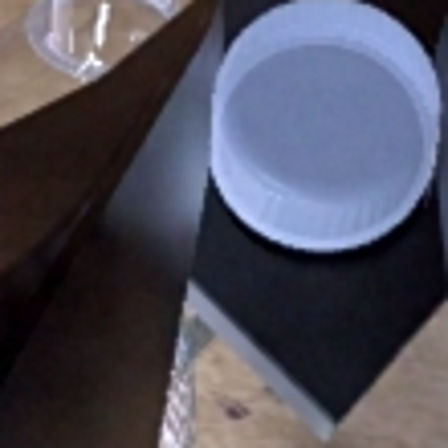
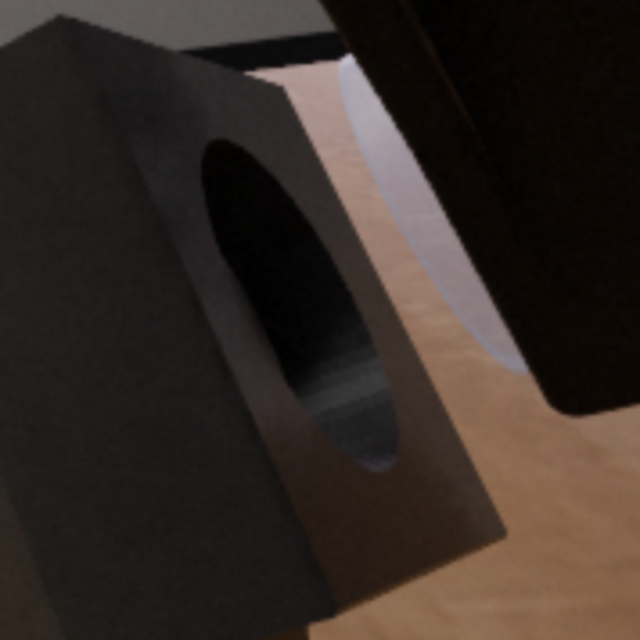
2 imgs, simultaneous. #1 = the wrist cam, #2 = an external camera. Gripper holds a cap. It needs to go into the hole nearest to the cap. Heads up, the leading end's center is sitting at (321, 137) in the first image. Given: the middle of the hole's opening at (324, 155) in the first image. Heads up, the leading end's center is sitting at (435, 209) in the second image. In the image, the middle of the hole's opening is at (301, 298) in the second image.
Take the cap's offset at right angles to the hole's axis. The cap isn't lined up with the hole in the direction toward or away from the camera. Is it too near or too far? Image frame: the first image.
Too near
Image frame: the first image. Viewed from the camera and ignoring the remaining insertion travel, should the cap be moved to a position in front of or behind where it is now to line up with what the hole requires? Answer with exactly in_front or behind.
behind
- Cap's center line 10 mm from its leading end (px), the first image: (326, 106)
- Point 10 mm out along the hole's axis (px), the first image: (329, 128)
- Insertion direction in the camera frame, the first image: [-0.06, 0.47, 0.88]
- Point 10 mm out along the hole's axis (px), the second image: (417, 251)
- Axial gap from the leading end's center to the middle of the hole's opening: 12.8 mm
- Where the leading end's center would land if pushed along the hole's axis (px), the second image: (285, 270)
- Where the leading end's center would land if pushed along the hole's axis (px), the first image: (315, 171)
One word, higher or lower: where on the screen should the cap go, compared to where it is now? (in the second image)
lower
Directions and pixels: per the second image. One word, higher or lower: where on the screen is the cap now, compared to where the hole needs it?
higher
